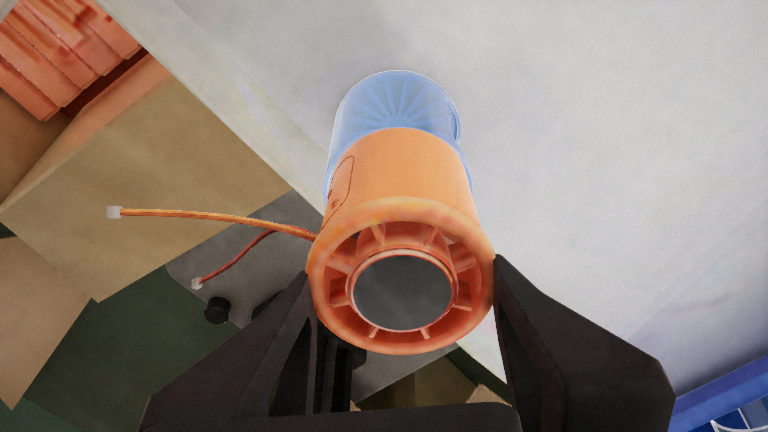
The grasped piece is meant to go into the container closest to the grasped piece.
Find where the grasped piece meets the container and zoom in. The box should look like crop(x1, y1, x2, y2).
crop(230, 20, 580, 370)
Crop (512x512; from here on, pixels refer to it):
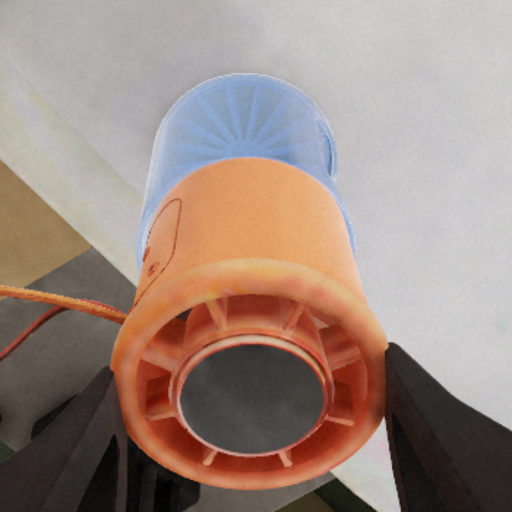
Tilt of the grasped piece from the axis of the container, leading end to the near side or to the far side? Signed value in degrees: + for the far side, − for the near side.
1
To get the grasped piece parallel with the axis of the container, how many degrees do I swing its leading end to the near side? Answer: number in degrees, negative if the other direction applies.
1
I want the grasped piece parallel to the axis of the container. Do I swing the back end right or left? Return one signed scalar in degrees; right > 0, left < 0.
0
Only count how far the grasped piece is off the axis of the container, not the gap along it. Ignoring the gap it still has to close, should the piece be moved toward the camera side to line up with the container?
No
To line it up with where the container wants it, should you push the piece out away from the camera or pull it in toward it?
Push out
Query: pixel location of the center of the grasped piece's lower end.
(247, 245)
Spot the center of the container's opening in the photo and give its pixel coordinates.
(245, 256)
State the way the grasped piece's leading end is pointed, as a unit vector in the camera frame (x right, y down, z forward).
[0.01, -0.56, 0.83]
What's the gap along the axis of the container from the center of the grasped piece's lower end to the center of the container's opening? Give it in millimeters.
1.7 mm
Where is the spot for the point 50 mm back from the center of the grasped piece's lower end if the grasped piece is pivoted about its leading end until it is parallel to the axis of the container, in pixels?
(250, 377)
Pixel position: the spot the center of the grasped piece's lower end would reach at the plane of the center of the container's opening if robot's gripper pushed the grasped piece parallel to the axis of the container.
(247, 242)
